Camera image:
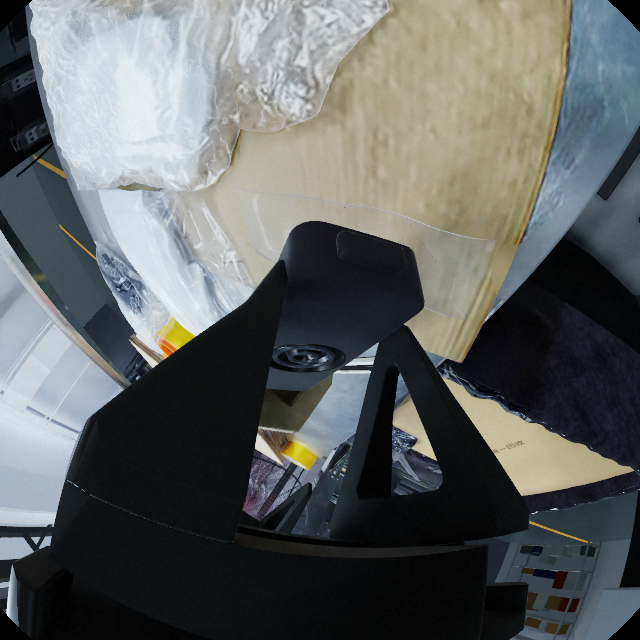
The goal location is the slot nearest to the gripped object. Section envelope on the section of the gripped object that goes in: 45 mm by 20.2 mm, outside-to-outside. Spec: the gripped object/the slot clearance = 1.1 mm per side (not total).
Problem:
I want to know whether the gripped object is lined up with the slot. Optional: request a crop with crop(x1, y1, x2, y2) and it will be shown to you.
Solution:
crop(160, 180, 400, 420)
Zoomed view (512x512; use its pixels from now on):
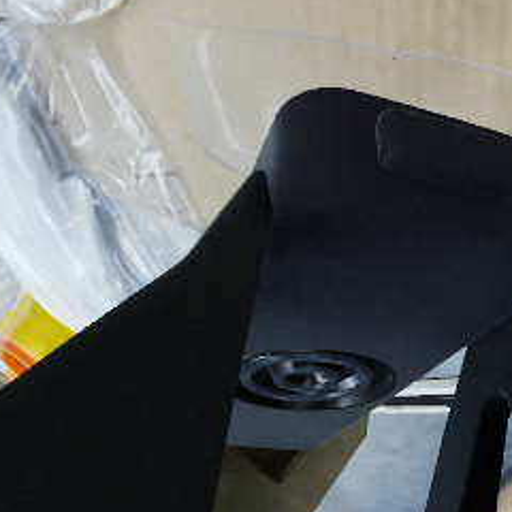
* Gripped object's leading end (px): [242, 415]
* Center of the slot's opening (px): [243, 412]
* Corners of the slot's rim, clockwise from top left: [208, 339], [320, 433], [280, 486], [163, 389]
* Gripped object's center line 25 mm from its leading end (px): [263, 392]
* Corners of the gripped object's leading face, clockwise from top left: [184, 376], [302, 390], [301, 451], [179, 440]
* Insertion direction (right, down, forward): [-0.36, 0.39, 0.85]
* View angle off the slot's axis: 19°
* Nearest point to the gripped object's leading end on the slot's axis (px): [248, 407]
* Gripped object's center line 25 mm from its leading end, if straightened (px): [263, 393]
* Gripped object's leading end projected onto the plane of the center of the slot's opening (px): [237, 420]
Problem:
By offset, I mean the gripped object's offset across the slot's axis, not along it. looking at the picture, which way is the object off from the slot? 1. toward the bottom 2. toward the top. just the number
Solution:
1
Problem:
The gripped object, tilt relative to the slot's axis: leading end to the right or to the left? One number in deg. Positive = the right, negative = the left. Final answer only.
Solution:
0
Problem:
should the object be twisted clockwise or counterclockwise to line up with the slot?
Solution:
clockwise
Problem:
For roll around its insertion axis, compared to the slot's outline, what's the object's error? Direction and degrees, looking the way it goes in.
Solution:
Counterclockwise 35°
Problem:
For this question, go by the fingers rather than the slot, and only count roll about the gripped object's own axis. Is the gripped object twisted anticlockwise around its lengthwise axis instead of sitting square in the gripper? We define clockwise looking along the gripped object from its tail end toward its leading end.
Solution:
Yes
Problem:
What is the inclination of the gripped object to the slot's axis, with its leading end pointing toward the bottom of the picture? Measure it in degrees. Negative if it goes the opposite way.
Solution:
+1
